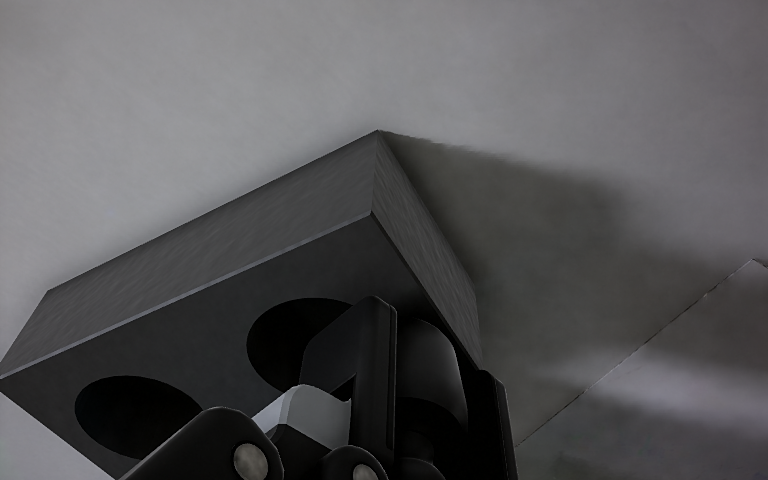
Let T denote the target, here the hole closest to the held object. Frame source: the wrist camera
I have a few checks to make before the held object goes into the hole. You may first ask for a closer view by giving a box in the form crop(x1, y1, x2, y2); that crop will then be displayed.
crop(210, 30, 660, 480)
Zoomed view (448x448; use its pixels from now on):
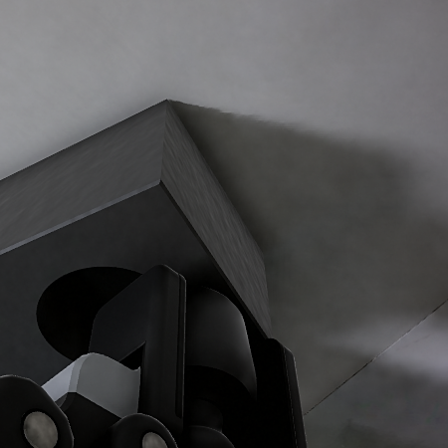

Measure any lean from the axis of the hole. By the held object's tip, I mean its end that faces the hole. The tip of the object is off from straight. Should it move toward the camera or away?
toward

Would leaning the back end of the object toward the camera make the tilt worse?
Yes
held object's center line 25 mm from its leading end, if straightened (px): (178, 431)
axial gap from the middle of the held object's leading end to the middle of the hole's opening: 2.8 mm

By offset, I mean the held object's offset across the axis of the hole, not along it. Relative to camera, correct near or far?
Far

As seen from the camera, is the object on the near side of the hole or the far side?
near
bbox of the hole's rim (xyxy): [36, 266, 183, 370]
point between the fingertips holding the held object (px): (194, 330)
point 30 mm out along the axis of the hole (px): (92, 440)
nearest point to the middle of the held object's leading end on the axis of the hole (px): (108, 331)
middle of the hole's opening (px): (110, 321)

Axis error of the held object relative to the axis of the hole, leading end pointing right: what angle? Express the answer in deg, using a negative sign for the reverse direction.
-4

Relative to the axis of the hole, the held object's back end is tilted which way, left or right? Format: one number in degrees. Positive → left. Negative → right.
-4
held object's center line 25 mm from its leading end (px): (189, 423)
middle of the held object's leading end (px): (181, 331)
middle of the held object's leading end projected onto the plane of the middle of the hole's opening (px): (181, 322)
